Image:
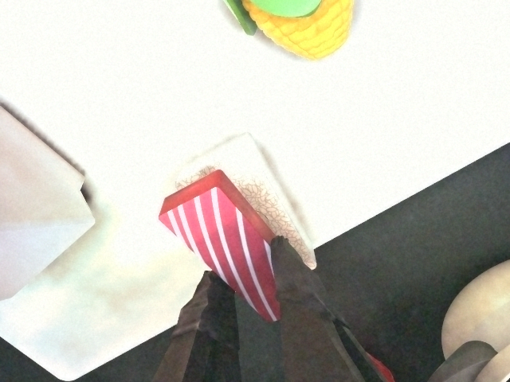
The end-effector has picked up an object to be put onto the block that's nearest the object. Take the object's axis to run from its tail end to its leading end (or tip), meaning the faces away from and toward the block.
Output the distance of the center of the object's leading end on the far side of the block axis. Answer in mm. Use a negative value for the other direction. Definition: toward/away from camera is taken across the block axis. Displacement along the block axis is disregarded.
+0.1

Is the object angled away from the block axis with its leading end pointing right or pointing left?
Left

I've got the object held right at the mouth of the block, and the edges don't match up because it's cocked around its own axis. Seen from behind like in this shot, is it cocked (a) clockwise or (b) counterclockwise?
b

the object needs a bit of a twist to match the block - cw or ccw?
cw

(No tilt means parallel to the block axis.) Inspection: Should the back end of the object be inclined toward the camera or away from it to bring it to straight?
The back end should be inclined 12° toward the camera.

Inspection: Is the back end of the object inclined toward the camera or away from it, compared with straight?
The back end is inclined 12° away from the camera.

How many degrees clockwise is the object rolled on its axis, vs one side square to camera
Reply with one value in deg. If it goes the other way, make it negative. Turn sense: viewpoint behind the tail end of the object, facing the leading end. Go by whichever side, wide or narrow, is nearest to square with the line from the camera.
-34

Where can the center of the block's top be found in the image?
(249, 228)

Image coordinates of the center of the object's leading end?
(248, 246)

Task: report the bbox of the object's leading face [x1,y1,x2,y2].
[162, 167, 318, 303]

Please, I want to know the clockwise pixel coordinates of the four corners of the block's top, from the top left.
(171, 183), (246, 144), (319, 268), (251, 296)

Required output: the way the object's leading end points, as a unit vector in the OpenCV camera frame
[0.01, -0.61, 0.79]

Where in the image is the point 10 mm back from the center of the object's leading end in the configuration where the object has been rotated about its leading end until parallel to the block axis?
(247, 261)

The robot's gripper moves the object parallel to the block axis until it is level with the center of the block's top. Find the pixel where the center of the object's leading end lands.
(249, 228)

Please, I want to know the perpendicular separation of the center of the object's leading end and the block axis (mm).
0.1 mm
